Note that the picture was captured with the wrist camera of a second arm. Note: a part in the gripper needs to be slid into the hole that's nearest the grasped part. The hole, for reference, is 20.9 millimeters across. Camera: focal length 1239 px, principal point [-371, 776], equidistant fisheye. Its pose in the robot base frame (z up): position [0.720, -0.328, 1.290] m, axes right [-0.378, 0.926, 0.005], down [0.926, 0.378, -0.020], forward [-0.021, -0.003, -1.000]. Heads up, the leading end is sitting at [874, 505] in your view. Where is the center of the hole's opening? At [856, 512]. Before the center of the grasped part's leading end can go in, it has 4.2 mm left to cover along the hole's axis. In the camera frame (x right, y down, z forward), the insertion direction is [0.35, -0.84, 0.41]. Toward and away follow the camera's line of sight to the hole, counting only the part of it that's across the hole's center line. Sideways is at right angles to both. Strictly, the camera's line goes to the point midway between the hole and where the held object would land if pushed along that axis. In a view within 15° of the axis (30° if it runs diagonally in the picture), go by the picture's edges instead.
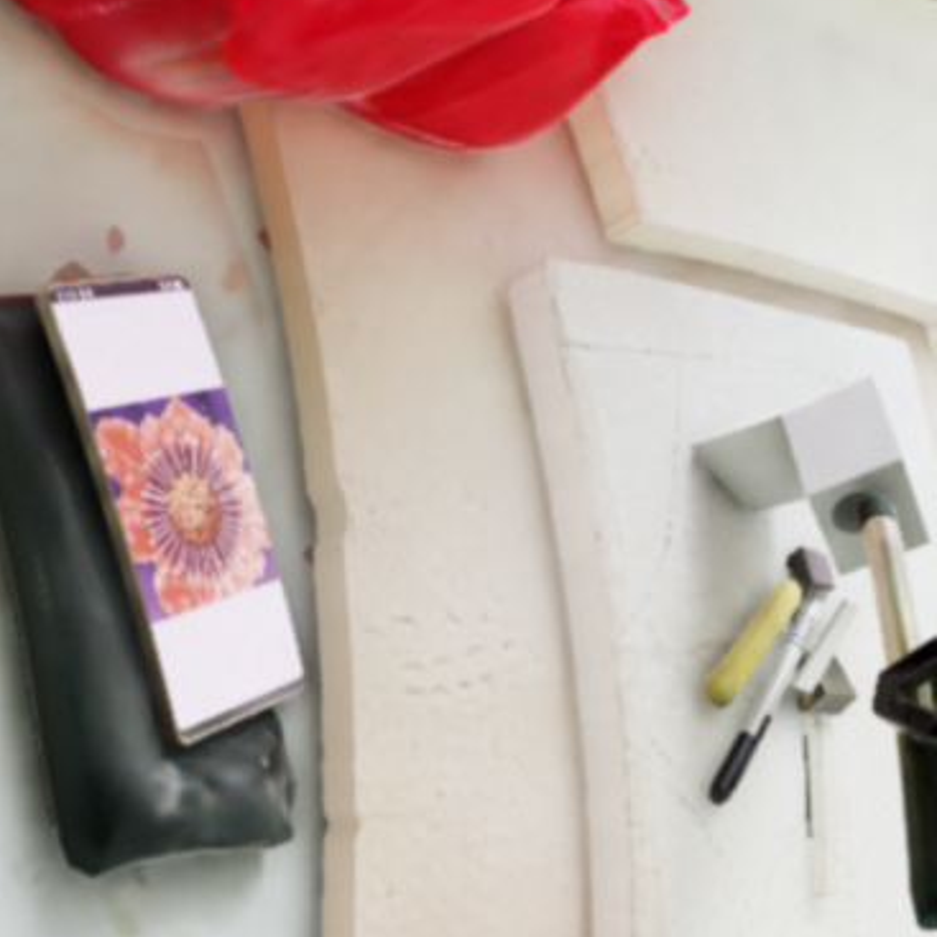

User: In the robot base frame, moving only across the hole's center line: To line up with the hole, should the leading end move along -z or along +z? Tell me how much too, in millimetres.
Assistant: -z, 8.7 mm

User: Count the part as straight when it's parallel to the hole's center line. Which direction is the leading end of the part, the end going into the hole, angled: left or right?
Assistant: right

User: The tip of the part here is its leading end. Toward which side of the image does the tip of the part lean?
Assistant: Right

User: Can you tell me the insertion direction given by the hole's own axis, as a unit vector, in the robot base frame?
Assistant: [-0.92, 0.00, -0.39]

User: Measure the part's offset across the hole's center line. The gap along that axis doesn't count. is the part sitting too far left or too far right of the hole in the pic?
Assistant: too far right

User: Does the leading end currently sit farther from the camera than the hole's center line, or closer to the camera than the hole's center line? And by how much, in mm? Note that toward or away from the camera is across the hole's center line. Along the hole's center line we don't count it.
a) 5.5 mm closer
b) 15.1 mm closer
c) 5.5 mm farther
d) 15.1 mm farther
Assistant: a

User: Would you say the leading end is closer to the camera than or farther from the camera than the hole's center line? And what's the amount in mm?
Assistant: closer, 5.5 mm

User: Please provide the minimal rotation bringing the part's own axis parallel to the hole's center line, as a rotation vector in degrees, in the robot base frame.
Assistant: [-1, -3, 1]

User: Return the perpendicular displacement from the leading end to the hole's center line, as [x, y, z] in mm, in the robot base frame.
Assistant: [3.7, 2.1, -8.7]
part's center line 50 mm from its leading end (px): [898, 622]
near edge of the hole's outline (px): [850, 493]
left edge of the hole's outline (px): [832, 521]
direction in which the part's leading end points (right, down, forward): [0.38, -0.86, 0.35]
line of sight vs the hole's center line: 49 degrees
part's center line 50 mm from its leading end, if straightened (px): [907, 620]
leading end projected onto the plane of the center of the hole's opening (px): [871, 496]
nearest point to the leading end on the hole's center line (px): [858, 521]
